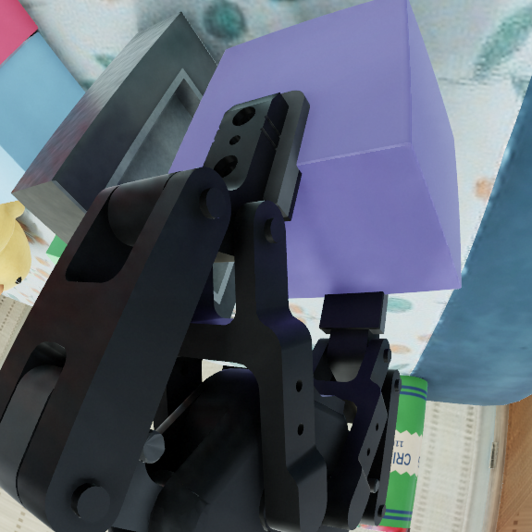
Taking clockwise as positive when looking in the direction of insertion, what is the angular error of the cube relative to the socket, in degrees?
-4°

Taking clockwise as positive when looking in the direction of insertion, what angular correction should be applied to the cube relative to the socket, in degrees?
4°

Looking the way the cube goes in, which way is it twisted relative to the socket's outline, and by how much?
Counterclockwise, 4°

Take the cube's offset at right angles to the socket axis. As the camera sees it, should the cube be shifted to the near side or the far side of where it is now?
the far side

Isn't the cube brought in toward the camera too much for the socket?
Yes
